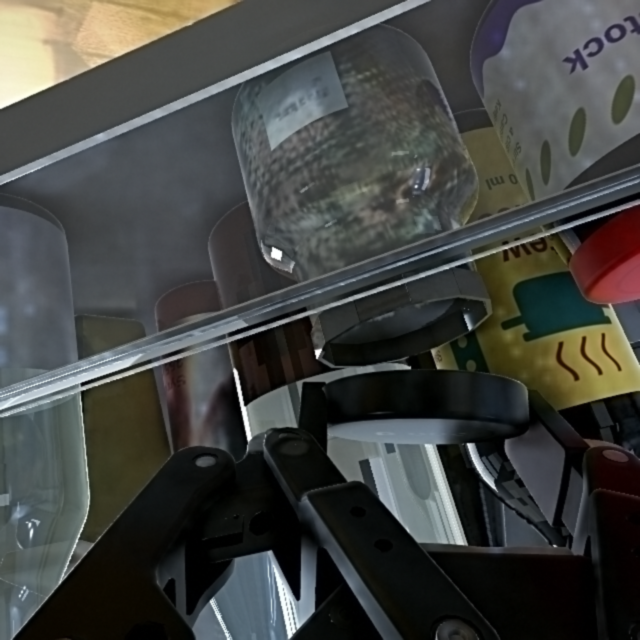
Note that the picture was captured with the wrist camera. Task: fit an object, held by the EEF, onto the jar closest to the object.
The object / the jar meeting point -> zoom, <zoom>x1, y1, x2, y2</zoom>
<zoom>280, 200, 630, 550</zoom>
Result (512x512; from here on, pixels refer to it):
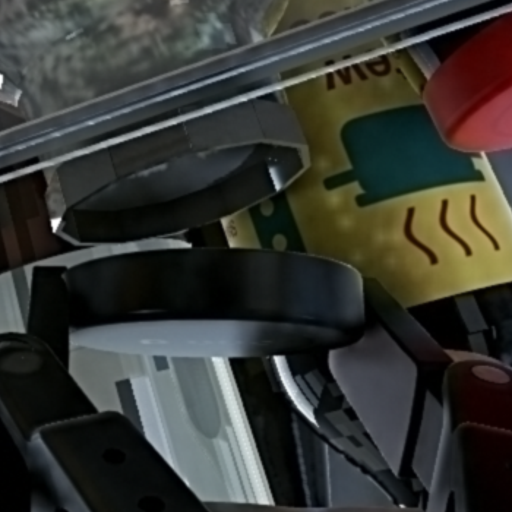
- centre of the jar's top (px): (182, 200)
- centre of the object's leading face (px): (205, 281)
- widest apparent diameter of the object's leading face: 302 px
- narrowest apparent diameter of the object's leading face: 60 px
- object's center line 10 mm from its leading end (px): (206, 331)
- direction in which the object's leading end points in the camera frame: [0.03, -0.95, 0.32]
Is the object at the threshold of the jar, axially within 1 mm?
no
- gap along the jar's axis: 1.53 cm
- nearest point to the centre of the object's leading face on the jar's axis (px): (205, 273)
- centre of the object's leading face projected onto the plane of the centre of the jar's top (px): (183, 211)
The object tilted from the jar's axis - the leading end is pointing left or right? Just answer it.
right
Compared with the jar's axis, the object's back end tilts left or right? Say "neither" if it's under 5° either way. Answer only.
left
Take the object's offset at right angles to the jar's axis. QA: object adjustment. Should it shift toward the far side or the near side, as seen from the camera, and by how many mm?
Near side, 7.9 mm
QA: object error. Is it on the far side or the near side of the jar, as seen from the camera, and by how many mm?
Far side, 7.9 mm
